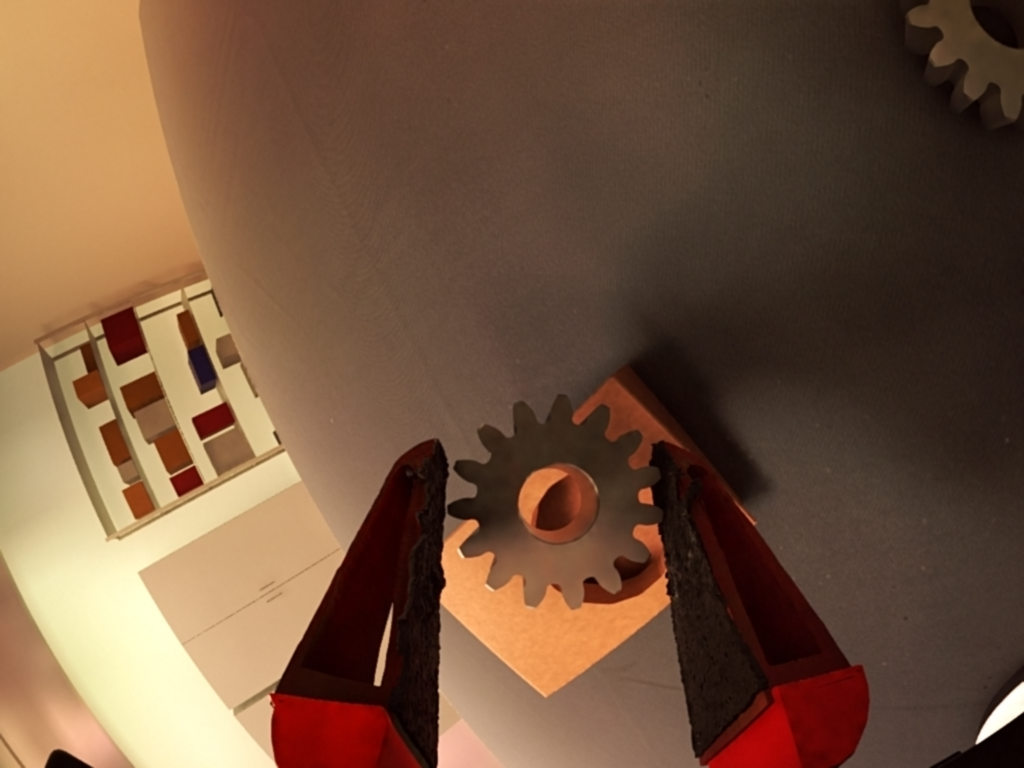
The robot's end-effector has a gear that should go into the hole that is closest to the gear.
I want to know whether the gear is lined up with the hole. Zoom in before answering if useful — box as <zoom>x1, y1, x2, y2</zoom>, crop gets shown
<zoom>310, 290, 710, 690</zoom>
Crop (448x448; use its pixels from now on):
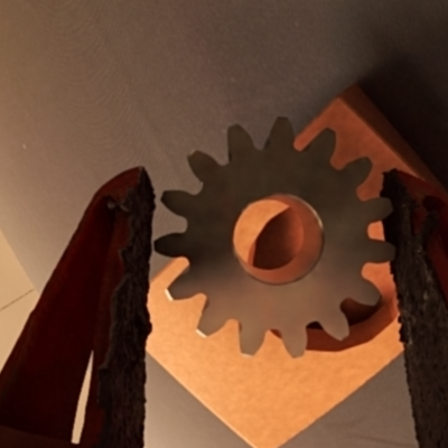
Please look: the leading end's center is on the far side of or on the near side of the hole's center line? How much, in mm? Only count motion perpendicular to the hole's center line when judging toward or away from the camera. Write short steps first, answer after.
Leading end at (268, 234), hole at (327, 277)
Gap along the axis ≈ 21.7 mm
Pushed straight in, it lands at (277, 214)
Its miss has a component of 53.3 px to the near side
Scale that way ≈ 3.75 px/mm
Offset = 53.3 / 3.75 = 14.2 mm
=> 14.2 mm to the near side
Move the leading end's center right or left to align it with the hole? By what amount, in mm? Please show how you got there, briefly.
Leading end at (268, 234), hole at (327, 277)
Gap along the axis ≈ 21.7 mm
Pushed straight in, it lands at (277, 214)
Its miss has a component of 61.2 px left
Scale that way ≈ 3.9 px/mm
Offset = 61.2 / 3.9 = 15.7 mm
=> 15.7 mm right
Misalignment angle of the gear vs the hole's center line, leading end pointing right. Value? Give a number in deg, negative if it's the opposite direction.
-8
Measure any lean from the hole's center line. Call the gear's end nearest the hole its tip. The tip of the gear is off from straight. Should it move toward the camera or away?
toward
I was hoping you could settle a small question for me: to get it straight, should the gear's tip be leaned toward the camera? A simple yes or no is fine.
Yes
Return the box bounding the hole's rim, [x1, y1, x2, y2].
[245, 197, 409, 351]
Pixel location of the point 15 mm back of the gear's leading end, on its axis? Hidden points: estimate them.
(273, 237)
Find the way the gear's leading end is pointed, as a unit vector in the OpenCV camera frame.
[0.01, 0.21, 0.98]
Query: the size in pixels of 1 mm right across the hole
3.8
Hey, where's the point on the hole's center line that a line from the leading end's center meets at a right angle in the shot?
(326, 308)
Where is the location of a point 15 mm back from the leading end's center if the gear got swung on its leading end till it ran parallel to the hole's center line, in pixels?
(259, 253)
